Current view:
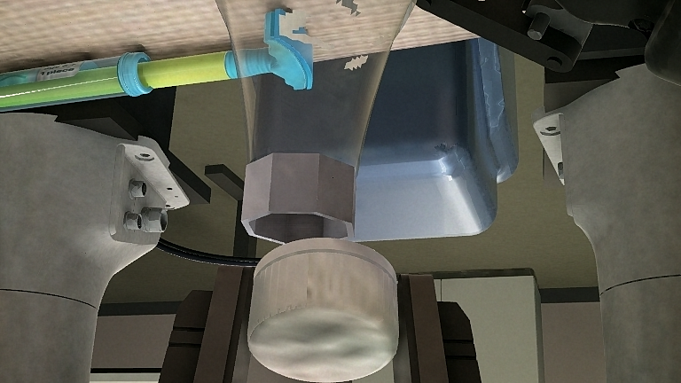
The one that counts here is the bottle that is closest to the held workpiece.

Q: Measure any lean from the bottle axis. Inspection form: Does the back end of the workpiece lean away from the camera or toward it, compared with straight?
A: The back end leans 21.1° toward the camera.
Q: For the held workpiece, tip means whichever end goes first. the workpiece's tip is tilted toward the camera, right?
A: no
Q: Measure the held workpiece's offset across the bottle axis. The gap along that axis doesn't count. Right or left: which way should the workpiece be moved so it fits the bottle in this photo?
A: left
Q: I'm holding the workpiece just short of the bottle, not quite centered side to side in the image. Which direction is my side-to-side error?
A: Rightward.
